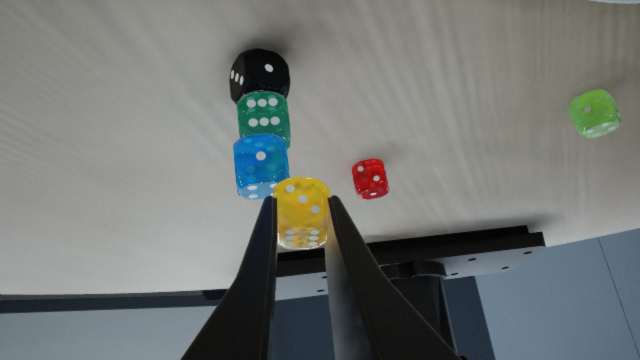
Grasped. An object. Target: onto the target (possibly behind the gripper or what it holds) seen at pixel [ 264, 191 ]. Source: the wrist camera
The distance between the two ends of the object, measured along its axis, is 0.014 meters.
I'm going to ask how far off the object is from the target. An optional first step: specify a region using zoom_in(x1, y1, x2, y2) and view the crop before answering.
zoom_in(160, 60, 380, 280)
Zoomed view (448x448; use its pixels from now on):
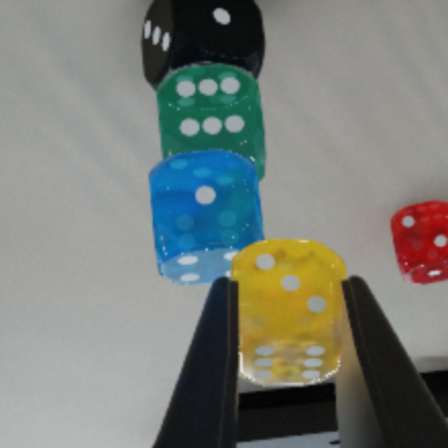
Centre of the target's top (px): [212, 267]
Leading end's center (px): [285, 265]
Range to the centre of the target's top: 14.8 cm
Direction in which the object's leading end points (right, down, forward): [-0.05, -0.83, 0.56]
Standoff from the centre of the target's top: 2 mm
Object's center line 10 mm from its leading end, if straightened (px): [295, 339]
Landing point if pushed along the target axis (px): [283, 249]

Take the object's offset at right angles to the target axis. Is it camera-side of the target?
Yes.

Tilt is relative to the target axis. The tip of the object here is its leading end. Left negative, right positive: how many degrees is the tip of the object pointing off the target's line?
5.2°

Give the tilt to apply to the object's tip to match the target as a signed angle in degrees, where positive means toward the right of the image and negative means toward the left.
-5.2°

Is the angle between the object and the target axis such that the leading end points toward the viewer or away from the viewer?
Away

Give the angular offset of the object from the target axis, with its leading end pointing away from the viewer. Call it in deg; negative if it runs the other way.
+10.9
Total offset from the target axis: 10 mm
